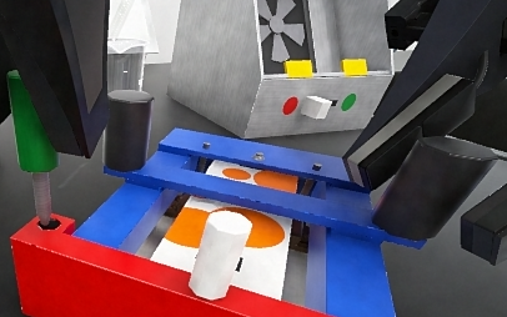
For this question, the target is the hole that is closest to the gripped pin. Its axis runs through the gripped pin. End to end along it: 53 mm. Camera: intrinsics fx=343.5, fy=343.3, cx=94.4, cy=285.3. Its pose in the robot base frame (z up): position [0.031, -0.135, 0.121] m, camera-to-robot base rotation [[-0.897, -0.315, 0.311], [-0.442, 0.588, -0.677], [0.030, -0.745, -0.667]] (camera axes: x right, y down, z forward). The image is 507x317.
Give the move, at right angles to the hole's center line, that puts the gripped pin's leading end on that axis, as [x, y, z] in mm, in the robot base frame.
[0.2, -3.3, 0.0]
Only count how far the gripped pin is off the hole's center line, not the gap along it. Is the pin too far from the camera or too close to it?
Too close to the camera, by 3 mm.
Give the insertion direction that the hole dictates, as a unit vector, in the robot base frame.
[0.00, 0.00, -1.00]
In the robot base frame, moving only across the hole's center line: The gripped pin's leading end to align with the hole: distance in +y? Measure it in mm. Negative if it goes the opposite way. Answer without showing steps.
-3
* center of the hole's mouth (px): [49, 223]
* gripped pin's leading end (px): [45, 223]
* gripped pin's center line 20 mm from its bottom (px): [40, 176]
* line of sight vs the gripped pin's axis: 59 degrees
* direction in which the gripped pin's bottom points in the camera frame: [-0.01, 0.75, 0.66]
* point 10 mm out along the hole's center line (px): [47, 201]
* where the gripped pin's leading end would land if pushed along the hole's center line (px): [45, 227]
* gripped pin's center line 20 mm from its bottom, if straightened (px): [41, 176]
